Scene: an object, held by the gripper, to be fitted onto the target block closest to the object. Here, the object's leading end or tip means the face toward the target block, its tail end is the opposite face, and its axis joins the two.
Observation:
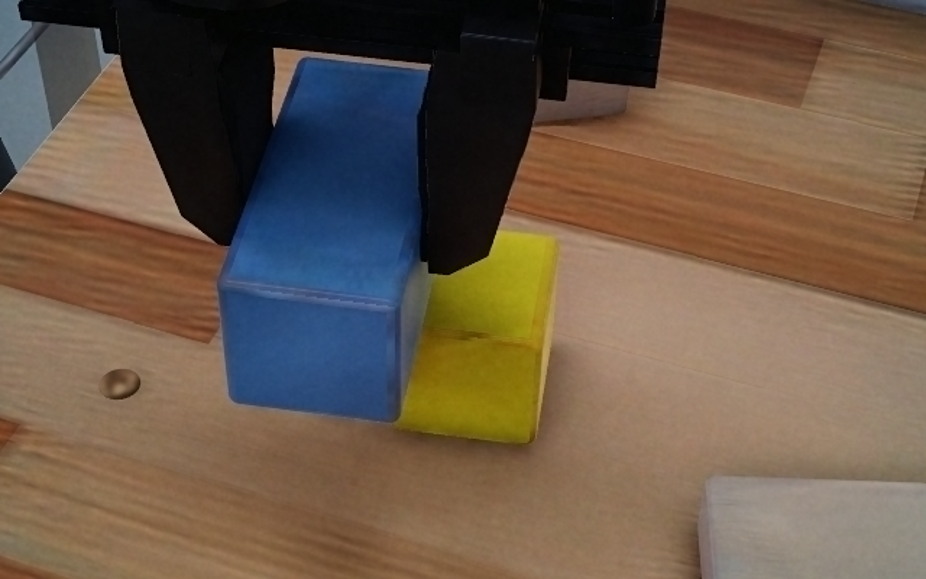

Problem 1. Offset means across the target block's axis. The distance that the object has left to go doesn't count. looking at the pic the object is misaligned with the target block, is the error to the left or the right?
to the left

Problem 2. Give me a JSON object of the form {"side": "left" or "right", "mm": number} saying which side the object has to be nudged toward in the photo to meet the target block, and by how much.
{"side": "right", "mm": 23.3}

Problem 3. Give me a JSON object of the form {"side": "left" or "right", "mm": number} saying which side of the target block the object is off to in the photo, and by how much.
{"side": "left", "mm": 23.3}

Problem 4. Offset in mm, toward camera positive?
15.0 mm

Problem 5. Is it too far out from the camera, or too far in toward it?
Too far in toward the camera, 15.0 mm.

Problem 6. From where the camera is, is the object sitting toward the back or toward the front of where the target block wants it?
front
